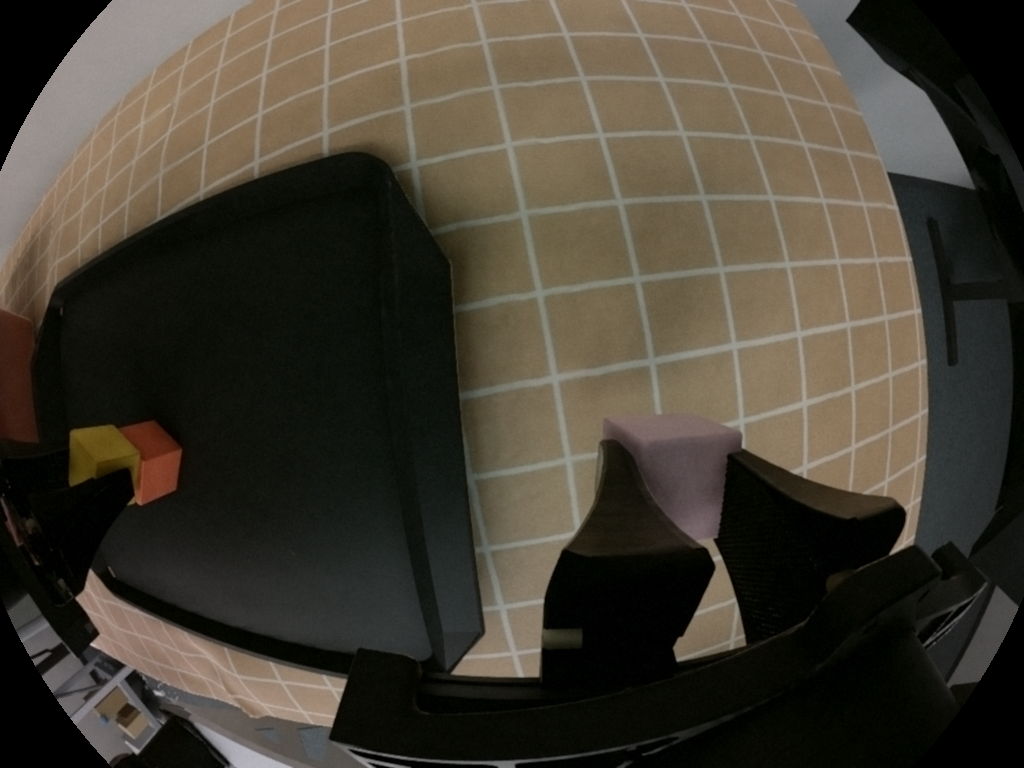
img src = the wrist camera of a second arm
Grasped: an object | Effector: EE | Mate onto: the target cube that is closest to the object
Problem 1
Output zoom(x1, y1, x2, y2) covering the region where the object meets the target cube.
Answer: zoom(30, 370, 210, 550)
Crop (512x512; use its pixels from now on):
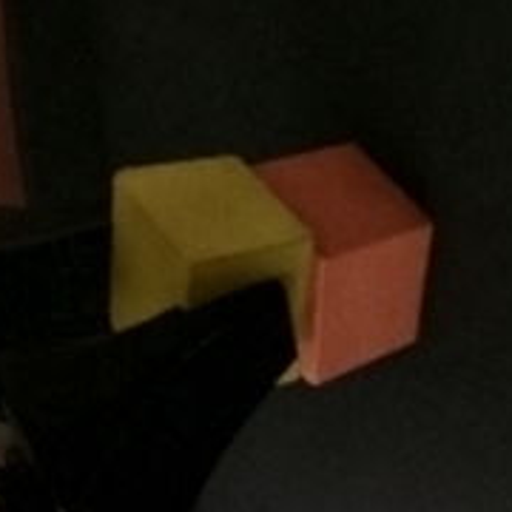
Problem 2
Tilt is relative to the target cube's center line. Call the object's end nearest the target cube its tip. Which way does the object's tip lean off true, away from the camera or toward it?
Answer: Away
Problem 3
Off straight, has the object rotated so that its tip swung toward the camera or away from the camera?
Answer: Away from the camera
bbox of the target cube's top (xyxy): [234, 166, 322, 388]
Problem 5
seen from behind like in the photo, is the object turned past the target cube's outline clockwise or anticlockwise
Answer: anticlockwise
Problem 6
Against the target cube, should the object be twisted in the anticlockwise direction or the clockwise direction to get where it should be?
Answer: clockwise
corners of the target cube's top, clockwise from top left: (242, 166), (322, 258), (314, 388), (234, 295)
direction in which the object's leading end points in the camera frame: [-0.04, -0.01, 1.00]
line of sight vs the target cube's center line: 61°
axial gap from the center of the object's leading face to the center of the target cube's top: 2.7 mm
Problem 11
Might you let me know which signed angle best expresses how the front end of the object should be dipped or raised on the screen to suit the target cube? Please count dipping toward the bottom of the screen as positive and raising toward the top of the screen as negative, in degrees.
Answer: -4°
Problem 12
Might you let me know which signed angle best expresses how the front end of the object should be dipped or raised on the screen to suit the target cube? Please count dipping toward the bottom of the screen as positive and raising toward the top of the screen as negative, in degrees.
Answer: -4°
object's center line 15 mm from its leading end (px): (214, 277)
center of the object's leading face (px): (265, 265)
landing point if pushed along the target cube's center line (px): (275, 262)
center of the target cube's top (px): (275, 278)
